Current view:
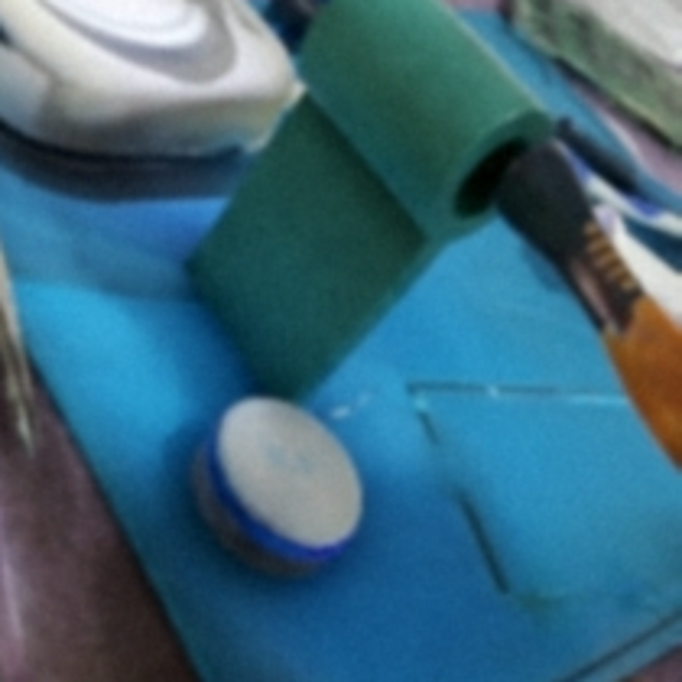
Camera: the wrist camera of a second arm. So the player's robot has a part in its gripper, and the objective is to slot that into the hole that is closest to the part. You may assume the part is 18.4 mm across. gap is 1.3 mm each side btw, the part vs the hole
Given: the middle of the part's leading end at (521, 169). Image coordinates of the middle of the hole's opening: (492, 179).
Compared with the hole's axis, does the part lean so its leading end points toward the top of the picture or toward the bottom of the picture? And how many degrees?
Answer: up, 3 degrees
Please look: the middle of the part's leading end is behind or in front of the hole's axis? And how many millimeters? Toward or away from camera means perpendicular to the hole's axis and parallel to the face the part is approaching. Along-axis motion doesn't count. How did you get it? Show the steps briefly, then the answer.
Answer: Leading end at (521, 169), hole at (492, 179)
Gap along the axis ≈ 4.6 mm
Pushed straight in, it lands at (505, 150)
Its miss has a component of 10.2 px toward the viewer
Scale that way ≈ 2.05 px/mm
Offset = 10.2 / 2.05 = 5.0 mm
So: in front, 5.0 mm
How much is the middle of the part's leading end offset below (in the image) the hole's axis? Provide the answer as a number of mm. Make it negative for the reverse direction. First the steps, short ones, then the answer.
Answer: Leading end at (521, 169), hole at (492, 179)
Gap along the axis ≈ 4.6 mm
Pushed straight in, it lands at (505, 150)
Its miss has a component of 28.1 px toward the top of the picture
Scale that way ≈ 5.08 px/mm
Offset = 28.1 / 5.08 = 5.5 mm
So: -5.5
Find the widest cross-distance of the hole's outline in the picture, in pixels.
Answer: 106 px
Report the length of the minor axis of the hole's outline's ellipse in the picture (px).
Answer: 42 px
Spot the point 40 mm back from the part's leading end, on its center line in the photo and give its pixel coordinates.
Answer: (646, 350)
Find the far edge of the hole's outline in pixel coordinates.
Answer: (506, 194)
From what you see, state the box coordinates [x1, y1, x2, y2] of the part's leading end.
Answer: [488, 136, 552, 200]
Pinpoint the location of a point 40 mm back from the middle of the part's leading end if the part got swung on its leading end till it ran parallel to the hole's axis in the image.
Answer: (655, 343)
